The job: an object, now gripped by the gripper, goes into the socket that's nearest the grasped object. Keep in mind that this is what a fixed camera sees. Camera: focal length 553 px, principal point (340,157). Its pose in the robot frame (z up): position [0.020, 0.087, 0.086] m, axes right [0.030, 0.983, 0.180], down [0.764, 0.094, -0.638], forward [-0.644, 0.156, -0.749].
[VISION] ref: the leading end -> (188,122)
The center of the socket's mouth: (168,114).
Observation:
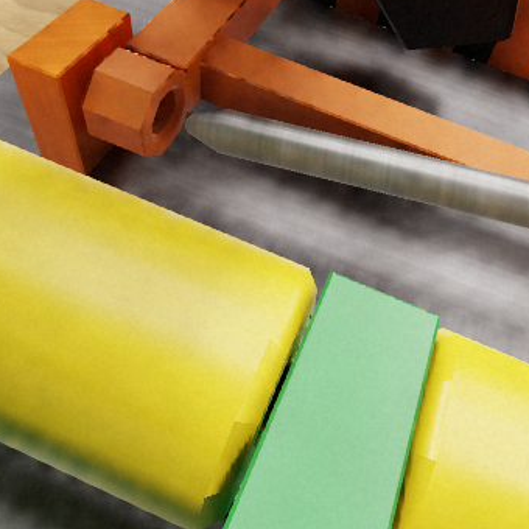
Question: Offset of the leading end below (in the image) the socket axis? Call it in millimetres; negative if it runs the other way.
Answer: 0.0
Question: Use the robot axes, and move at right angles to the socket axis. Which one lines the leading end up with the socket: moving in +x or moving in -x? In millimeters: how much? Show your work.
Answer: Move down in the image ≈ 0.0 mm, along [0.73, -0.28, -0.63]
Move away from the camera ≈ 4.4 mm, along [-0.58, 0.23, -0.78]
x: 0.0 × 0.73 + 4.4 × -0.58 = -2.6 mm
Answer: -x, 2.6 mm
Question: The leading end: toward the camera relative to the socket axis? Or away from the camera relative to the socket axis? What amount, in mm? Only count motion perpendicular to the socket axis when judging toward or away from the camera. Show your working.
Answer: Leading end at (188,122), socket at (168,114)
Gap along the axis ≈ 4.9 mm
Pushed straight in, it lands at (156,109)
Its miss has a component of 13.1 px toward the camera
Scale that way ≈ 2.96 px/mm
Offset = 13.1 / 2.96 = 4.4 mm
Answer: toward, 4.4 mm
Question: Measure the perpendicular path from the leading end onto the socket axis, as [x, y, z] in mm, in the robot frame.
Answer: [-2.6, 1.0, -3.5]
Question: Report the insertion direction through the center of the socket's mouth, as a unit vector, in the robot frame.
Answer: [-0.36, -0.93, 0.00]
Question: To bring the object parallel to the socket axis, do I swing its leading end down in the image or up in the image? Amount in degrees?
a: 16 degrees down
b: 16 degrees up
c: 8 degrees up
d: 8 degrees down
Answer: c
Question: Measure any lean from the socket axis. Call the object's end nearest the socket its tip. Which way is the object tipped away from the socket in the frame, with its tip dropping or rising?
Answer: dropping
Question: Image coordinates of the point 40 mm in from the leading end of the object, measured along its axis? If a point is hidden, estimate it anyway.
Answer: (481,193)
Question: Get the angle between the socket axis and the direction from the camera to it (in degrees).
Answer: 67 degrees
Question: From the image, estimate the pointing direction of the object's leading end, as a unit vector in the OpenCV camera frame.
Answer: [-0.97, -0.23, 0.10]
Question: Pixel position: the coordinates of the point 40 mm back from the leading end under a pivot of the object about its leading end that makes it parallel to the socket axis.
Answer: (468,233)
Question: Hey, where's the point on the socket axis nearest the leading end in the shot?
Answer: (199,126)
